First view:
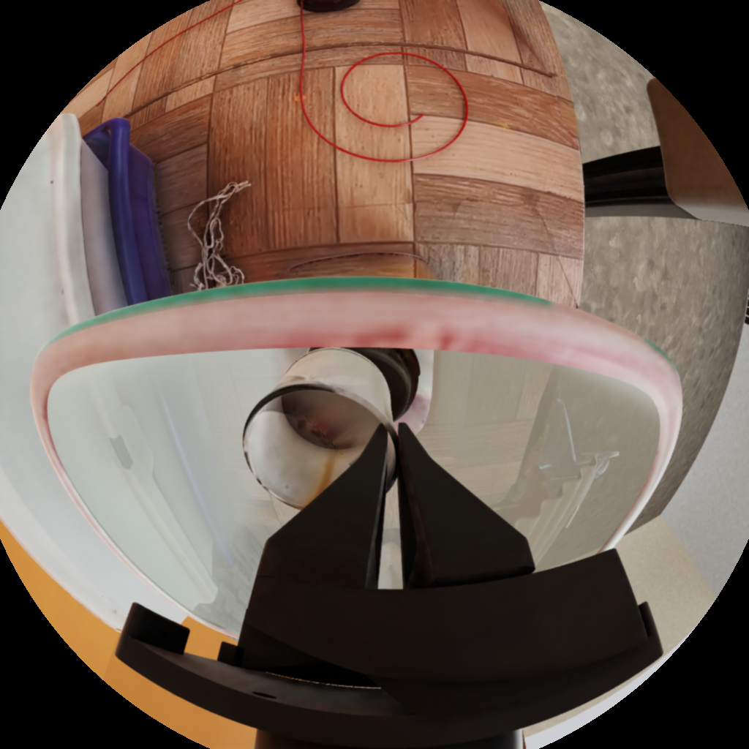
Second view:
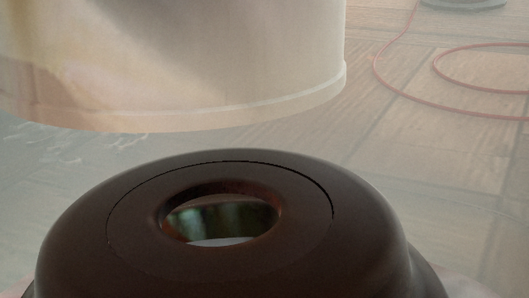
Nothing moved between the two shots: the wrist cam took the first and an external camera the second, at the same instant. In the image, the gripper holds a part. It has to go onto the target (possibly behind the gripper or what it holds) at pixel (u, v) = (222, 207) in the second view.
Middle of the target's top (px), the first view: (359, 396)
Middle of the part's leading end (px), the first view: (334, 402)
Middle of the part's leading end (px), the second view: (174, 75)
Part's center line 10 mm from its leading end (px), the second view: (171, 21)
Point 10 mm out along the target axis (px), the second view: (218, 158)
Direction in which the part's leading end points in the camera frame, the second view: [0.00, 0.93, 0.36]
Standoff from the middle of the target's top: 21 mm
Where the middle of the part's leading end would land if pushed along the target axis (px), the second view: (185, 174)
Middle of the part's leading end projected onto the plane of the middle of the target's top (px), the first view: (337, 385)
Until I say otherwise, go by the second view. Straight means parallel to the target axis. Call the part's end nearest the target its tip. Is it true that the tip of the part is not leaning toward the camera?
No
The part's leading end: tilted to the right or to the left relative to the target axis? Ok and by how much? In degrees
Left, 3 degrees
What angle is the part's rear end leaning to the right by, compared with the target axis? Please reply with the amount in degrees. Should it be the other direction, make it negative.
+3
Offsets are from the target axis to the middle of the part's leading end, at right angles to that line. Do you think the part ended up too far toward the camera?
No
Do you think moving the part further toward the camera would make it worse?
No
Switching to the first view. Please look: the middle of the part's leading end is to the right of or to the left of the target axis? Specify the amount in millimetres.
Left, 15 mm
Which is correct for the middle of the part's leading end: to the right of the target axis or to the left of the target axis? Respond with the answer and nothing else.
Left
